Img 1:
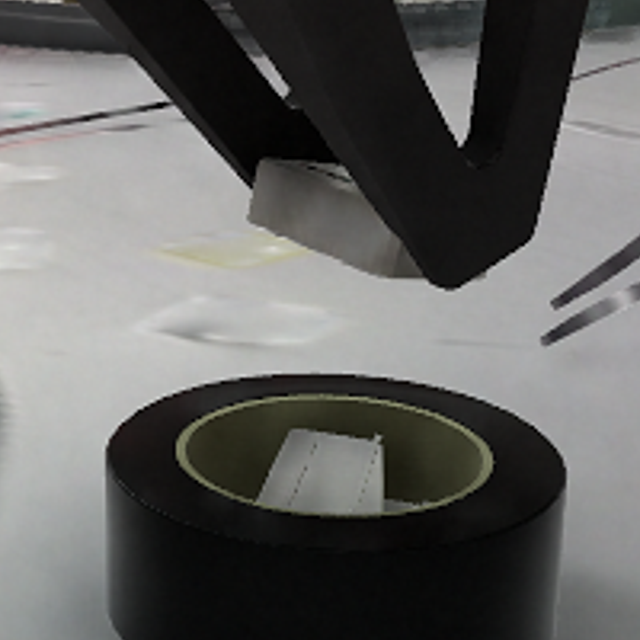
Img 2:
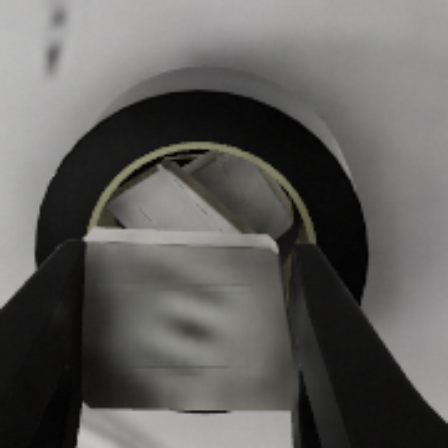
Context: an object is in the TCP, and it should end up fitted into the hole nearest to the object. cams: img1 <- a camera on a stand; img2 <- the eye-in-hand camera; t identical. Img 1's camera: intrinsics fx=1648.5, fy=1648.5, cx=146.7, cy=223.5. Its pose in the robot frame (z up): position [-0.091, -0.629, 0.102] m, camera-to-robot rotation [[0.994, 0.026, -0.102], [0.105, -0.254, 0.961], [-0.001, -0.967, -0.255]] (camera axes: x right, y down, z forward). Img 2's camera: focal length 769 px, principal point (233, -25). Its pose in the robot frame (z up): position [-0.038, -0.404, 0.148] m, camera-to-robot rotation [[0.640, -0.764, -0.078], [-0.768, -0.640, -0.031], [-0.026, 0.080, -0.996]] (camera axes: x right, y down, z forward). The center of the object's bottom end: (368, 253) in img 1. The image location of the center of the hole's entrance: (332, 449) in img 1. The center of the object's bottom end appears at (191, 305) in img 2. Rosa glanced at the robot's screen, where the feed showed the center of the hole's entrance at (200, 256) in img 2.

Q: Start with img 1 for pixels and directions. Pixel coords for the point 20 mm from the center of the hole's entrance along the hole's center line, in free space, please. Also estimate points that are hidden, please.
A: (337, 297)

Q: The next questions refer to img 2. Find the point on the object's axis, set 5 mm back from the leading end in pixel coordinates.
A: (189, 317)

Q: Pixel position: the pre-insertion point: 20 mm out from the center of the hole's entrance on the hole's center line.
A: (191, 317)

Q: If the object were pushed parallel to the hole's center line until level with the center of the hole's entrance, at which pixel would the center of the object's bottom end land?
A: (203, 230)

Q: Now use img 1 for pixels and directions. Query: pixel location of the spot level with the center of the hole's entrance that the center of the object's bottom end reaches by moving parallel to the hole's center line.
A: (362, 443)

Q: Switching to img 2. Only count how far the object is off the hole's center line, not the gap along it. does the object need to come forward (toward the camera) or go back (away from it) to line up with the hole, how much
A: back, 4.5 mm

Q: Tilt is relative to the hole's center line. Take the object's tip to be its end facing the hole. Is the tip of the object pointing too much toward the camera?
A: No

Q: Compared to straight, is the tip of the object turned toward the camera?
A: No

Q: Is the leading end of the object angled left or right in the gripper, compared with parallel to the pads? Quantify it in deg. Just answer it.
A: 0°
